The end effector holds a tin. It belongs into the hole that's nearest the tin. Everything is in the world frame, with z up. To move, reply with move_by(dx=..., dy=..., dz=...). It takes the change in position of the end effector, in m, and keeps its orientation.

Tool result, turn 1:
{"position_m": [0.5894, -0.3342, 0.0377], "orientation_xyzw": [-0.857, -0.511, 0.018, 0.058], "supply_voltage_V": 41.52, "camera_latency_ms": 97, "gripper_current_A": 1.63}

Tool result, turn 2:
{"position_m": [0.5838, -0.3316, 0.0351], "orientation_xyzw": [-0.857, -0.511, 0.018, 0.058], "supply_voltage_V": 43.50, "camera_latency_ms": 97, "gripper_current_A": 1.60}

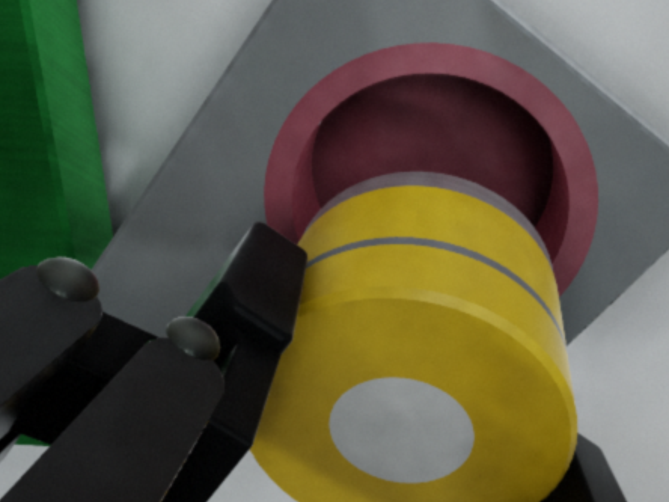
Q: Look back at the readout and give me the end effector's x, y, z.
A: [0.5838, -0.3316, 0.0351]

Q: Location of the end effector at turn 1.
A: [0.5894, -0.3342, 0.0377]

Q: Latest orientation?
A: [-0.857, -0.511, 0.018, 0.058]
